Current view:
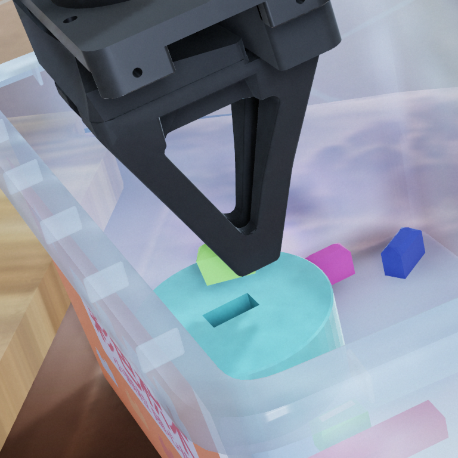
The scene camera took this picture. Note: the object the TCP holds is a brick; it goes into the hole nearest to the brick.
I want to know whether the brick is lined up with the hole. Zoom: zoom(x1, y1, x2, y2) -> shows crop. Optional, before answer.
zoom(170, 240, 310, 380)
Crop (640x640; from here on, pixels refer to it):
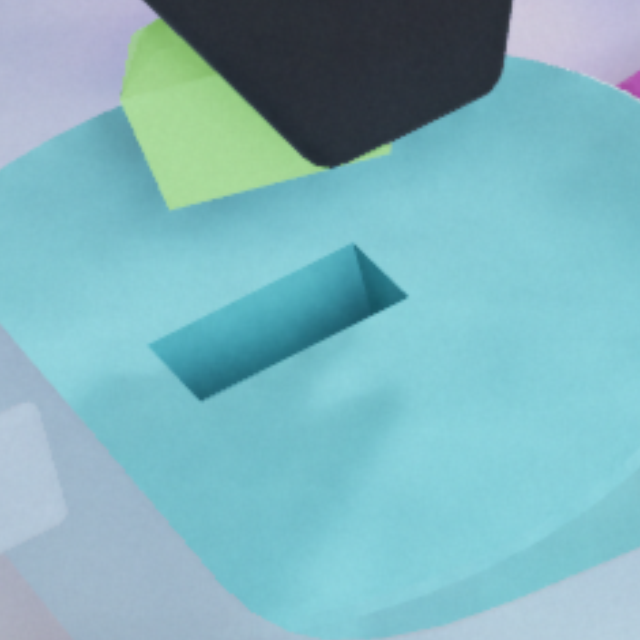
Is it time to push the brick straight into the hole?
Not yet. Tilt the brick's rear end 7° to the right and 3° toward the viewer, pivoting on its leading end. Turn it 32° anticlockwise, as seen from its rear end. Move the brick 4 mm to the left and 1 mm toward the viewer. Then push it straight in.
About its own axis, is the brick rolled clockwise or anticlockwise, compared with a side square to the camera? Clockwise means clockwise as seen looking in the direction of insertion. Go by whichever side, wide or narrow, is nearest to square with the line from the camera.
Clockwise
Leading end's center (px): [283, 148]
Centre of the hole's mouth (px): [277, 321]
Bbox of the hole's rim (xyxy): [146, 242, 409, 402]
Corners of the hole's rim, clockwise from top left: [146, 345], [352, 242], [409, 296], [200, 402]
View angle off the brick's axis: 59°
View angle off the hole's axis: 54°
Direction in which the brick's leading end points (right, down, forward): [0.34, 0.80, 0.49]
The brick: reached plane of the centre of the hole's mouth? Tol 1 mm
No
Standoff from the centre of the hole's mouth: 13 mm
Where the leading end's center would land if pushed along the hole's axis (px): [324, 299]
